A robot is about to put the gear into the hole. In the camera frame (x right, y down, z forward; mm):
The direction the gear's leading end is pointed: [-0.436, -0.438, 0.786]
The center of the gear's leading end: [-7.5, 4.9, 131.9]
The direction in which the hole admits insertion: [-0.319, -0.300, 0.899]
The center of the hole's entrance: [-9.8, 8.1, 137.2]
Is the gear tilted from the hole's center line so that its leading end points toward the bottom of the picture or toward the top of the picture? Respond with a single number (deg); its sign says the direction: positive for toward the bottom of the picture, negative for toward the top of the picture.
-9.6
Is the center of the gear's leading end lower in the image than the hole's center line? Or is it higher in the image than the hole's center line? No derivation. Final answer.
Higher
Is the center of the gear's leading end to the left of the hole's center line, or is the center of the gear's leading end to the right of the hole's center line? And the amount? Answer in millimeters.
1 mm right
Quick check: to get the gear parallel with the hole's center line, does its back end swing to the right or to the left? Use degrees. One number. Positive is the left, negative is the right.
7.6
